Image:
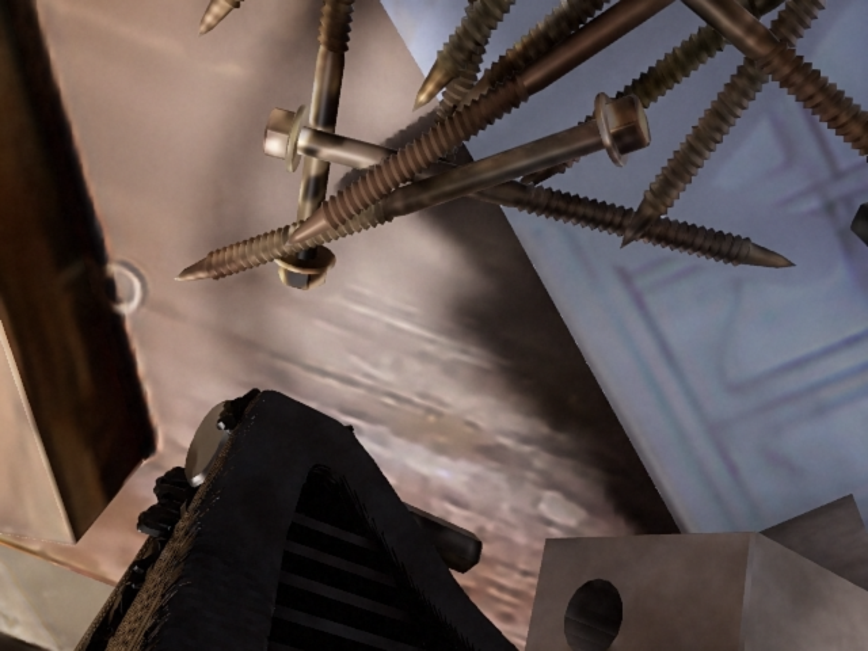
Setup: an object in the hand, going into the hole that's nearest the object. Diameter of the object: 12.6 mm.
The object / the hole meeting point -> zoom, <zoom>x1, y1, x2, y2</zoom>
<zoom>370, 291, 730, 651</zoom>
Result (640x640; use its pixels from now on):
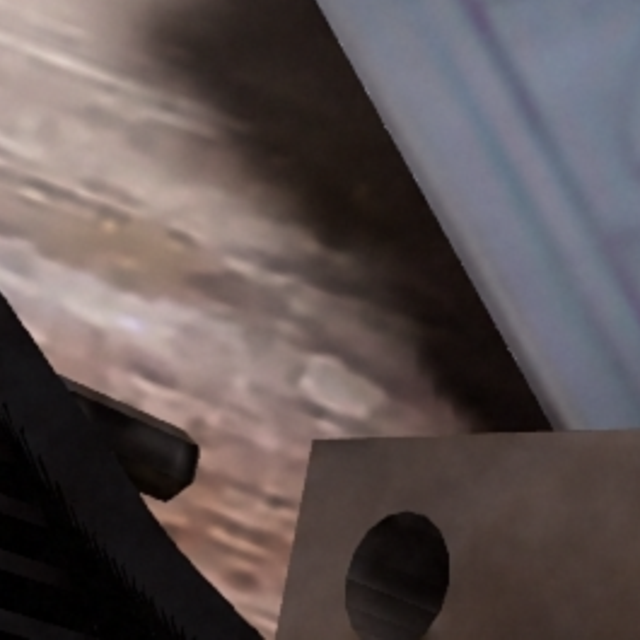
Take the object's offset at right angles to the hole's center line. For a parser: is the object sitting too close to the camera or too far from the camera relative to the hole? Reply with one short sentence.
It is too close to the camera.
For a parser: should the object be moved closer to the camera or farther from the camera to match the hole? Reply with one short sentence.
It should be moved farther from the camera.
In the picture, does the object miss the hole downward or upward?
It misses upward in the picture.
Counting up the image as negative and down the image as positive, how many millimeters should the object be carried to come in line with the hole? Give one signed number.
+1.9 mm
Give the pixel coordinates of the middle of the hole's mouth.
(395, 580)
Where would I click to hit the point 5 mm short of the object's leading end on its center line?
(137, 450)
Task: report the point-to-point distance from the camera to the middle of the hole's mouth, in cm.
17.6 cm
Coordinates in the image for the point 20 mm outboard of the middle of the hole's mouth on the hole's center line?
(246, 519)
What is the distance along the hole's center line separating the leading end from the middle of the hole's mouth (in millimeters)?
30.2 mm
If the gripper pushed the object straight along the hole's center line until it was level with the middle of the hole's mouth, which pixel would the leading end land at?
(414, 566)
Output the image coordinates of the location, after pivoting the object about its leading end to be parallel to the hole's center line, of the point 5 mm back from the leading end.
(138, 450)
